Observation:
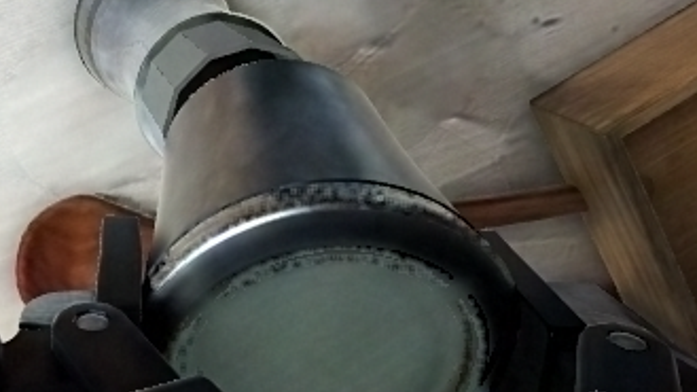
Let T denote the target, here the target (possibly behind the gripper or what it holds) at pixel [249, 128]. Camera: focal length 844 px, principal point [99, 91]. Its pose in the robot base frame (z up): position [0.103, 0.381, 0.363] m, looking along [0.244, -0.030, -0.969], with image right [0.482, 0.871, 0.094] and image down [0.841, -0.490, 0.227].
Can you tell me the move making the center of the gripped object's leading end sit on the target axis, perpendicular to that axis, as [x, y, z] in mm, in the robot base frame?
[-0.6, 0.2, 0.0]

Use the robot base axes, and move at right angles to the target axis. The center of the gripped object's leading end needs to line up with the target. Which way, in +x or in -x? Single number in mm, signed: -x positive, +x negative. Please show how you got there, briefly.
Move right ≈ -0.1 mm, along [0.48, 0.88, 0.00]
Move down in the image ≈ -0.7 mm, along [0.88, -0.48, 0.00]
x: -0.1 × 0.48 + -0.7 × 0.88 = -0.7 mm
Answer: 0.7

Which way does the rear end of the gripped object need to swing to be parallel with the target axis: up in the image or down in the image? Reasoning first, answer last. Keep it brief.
Leading end at [270, 151]
50 mm back along its center line: [313, 316]
If it were straight, that would be at [356, 239]
The difference has a component of 82.5 px down in the image
At about 5.35 px/mm, that's 82.5 / 5.35 = 15.4 mm
Its rear end leans asin(15.4 / 50) = 18° that way, so its leading end points up in the image
Answer: Up

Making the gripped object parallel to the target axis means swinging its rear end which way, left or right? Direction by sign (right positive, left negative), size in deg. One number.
6

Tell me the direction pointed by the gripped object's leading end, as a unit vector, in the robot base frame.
[-0.22, 0.25, -0.94]

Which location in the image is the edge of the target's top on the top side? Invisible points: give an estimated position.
[253, 42]

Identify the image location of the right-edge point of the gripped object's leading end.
[379, 155]

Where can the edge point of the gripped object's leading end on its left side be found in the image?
[161, 148]

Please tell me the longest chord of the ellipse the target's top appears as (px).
175 px

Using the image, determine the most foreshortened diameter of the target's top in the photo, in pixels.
161 px

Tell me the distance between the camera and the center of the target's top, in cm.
21.2 cm

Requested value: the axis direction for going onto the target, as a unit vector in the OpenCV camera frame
[-0.09, -0.23, 0.97]

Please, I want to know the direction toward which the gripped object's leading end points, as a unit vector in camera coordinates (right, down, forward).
[0.02, -0.52, 0.86]

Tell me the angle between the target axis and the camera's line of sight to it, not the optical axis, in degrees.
22°

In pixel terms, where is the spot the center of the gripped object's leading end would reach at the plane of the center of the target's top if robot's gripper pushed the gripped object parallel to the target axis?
[250, 131]

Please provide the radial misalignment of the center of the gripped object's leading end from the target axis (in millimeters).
0.7 mm
